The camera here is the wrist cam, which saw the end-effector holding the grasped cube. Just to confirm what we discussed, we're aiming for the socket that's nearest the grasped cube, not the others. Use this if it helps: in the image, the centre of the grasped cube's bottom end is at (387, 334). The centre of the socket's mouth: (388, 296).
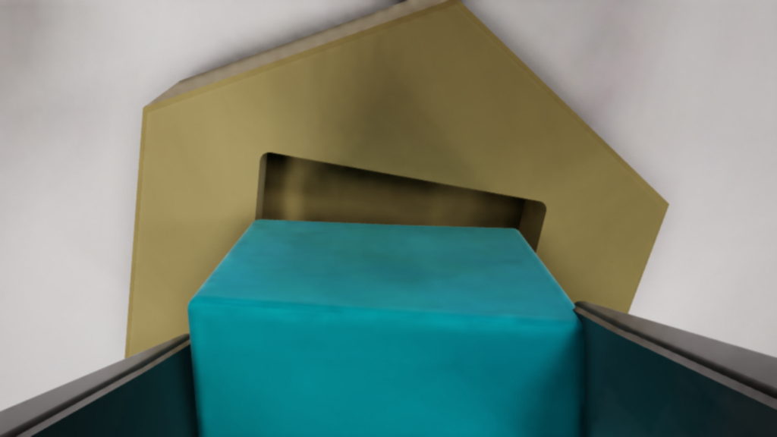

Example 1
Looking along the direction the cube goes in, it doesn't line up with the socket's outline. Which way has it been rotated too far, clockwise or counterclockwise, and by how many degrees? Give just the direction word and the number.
counterclockwise 8
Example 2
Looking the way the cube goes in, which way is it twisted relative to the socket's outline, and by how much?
Counterclockwise, 8°
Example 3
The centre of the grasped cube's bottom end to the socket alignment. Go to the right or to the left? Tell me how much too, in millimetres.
right, 1.0 mm
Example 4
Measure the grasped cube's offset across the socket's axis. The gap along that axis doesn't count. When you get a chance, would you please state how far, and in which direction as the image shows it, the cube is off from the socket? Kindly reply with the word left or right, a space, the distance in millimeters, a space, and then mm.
left 1.0 mm
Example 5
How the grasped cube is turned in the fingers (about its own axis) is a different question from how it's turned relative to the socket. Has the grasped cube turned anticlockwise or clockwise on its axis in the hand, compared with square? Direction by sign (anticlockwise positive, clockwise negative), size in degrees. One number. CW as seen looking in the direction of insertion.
-8
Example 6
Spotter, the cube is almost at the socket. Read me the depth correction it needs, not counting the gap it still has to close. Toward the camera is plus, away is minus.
+4.5 mm
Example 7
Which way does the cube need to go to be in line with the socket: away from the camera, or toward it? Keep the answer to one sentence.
It needs to go toward the camera.
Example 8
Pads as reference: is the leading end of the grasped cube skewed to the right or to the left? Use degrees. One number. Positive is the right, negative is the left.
-2
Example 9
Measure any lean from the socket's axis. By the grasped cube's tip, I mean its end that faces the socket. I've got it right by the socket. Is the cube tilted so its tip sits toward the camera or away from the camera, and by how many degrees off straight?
Tip away from the camera, 7°
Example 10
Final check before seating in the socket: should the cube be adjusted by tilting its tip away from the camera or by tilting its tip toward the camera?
It should be adjusted by tilting its tip 7° toward the camera.
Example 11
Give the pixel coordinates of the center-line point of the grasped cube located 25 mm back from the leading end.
(394, 411)
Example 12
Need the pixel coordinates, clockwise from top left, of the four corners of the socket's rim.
(263, 151), (559, 204), (492, 416), (230, 381)
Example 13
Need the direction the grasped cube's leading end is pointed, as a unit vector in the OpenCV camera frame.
[-0.04, -0.25, 0.97]
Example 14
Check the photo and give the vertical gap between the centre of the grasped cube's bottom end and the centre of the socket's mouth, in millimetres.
4.8 mm
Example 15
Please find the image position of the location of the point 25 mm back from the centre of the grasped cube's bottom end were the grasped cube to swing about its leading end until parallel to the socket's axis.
(397, 431)
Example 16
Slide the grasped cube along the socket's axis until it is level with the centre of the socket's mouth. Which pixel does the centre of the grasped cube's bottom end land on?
(385, 319)
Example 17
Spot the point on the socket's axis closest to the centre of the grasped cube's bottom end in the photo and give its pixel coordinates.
(390, 310)
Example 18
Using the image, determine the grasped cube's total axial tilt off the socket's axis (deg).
7°
